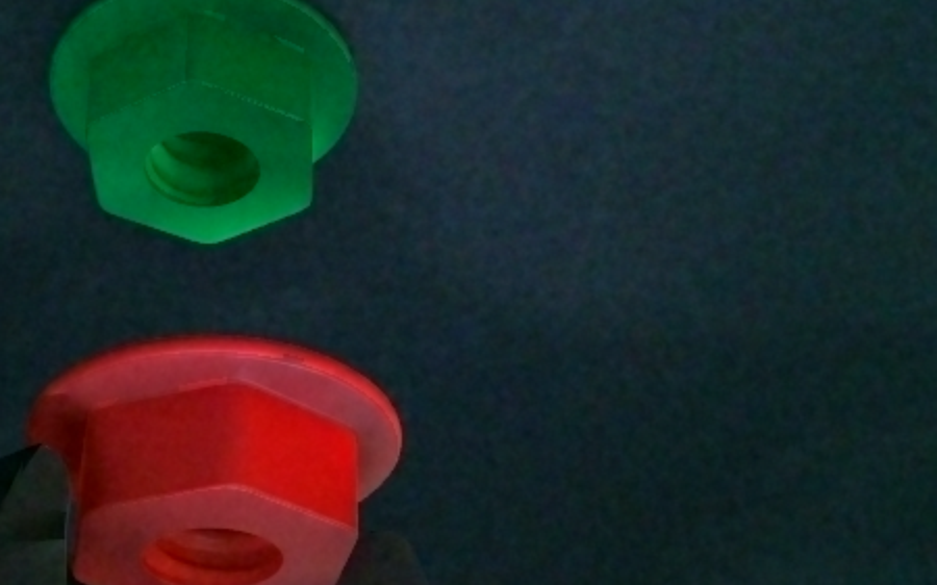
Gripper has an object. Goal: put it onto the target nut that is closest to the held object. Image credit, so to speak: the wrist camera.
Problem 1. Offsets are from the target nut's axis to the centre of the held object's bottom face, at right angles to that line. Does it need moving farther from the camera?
Yes.

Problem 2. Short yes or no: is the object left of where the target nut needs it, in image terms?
No

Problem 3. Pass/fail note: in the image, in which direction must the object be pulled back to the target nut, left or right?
Left

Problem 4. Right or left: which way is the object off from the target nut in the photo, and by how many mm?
Right, 2.2 mm
